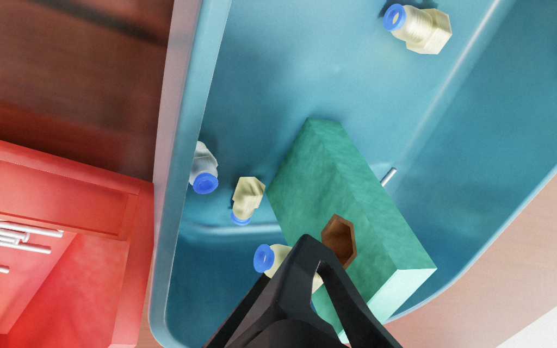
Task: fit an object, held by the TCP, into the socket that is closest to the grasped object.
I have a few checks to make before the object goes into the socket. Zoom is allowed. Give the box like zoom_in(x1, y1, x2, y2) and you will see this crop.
zoom_in(250, 198, 400, 348)
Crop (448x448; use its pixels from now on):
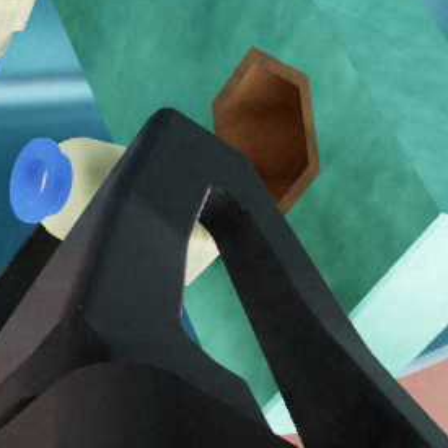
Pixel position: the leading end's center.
(193, 215)
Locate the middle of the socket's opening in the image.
(262, 135)
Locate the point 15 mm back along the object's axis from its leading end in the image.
(102, 194)
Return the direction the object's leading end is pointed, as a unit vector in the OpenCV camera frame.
[0.81, 0.28, 0.51]
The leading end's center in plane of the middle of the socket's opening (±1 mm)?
no
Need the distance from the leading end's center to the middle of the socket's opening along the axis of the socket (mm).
9.7
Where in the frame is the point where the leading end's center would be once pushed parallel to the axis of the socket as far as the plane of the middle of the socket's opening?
(250, 213)
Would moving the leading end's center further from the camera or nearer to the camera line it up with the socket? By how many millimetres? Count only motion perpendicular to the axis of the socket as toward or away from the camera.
3.3 mm nearer
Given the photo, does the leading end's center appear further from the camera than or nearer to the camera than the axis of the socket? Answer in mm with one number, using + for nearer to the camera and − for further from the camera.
-3.3
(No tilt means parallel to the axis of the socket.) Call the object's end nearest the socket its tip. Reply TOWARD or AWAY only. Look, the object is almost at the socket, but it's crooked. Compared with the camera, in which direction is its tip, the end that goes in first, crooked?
AWAY
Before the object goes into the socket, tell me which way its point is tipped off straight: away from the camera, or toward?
Away
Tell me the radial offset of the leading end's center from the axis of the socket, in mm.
10.9
